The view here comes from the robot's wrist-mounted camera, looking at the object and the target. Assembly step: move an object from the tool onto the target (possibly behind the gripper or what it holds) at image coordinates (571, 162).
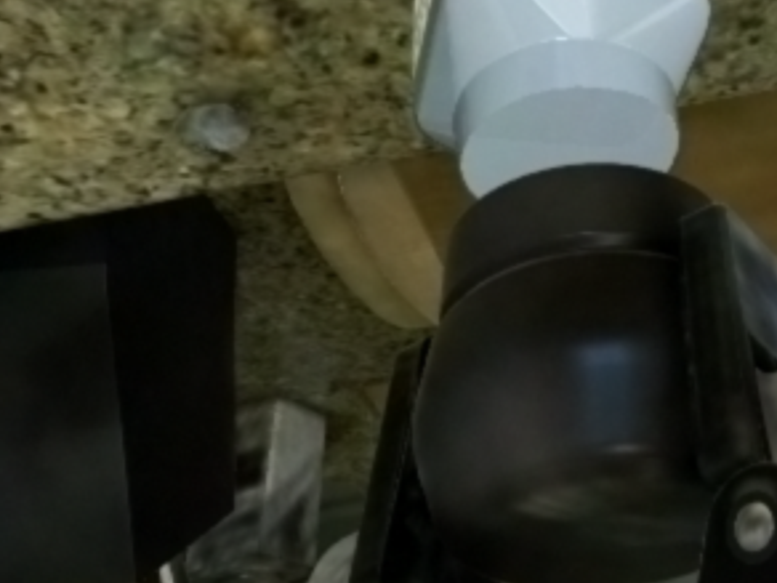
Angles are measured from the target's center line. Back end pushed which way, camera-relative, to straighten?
Away from the camera.
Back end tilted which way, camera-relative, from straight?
Toward the camera.
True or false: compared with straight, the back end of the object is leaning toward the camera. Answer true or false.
true
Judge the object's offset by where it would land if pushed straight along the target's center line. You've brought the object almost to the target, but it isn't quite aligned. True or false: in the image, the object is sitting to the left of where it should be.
False
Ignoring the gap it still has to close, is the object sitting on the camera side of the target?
Yes
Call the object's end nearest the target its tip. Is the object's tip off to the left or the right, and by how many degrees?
The right, 3°
